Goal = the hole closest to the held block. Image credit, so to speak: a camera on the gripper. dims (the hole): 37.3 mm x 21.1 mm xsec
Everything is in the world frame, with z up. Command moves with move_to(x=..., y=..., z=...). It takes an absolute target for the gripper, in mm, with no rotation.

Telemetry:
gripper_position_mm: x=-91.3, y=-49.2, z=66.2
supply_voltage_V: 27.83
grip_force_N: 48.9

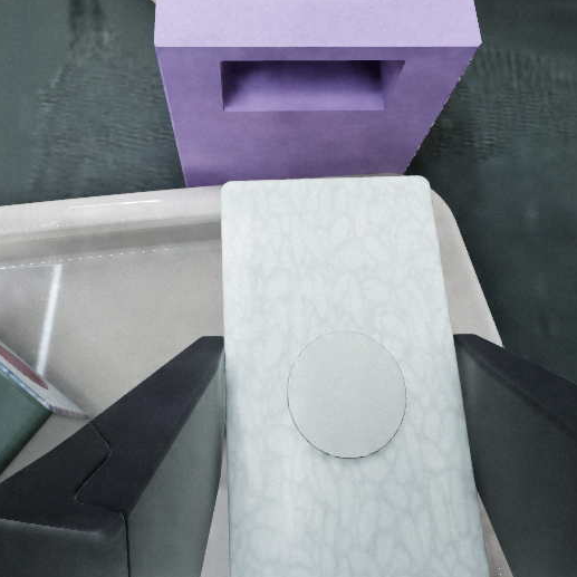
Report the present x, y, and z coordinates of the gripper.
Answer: x=-91.3, y=-49.2, z=66.2
